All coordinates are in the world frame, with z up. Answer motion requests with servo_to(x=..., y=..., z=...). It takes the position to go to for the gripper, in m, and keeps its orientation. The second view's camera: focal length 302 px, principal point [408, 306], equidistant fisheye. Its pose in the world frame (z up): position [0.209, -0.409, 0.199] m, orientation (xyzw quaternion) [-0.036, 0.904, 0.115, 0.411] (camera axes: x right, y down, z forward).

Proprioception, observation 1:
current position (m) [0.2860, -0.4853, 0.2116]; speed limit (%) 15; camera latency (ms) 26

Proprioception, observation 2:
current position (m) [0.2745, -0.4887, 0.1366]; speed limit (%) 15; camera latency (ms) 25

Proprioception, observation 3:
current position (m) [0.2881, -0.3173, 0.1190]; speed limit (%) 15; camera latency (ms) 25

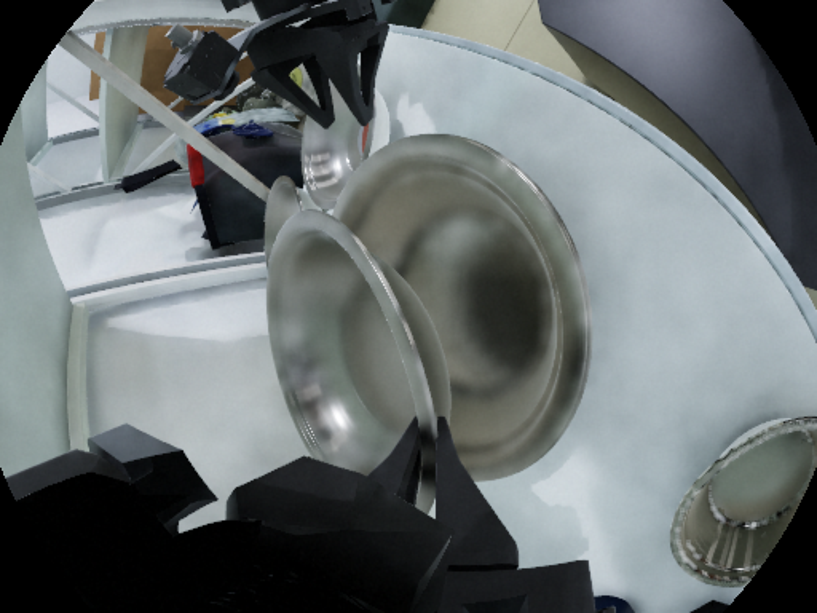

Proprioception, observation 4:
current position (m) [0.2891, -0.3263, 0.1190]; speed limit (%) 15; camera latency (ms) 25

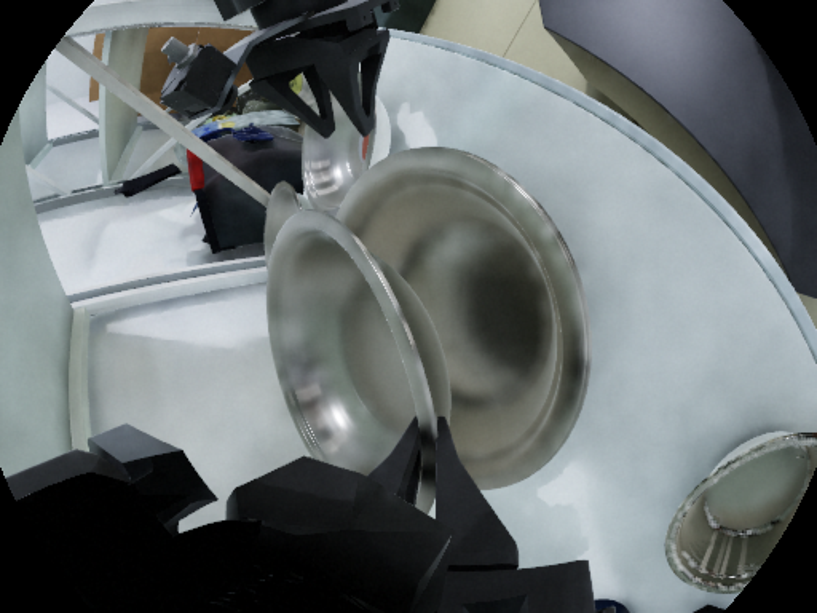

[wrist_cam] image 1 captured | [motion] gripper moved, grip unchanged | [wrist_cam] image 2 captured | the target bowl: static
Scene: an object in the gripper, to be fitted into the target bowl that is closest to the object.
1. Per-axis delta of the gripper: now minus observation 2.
[0.0146, 0.1624, -0.0176]
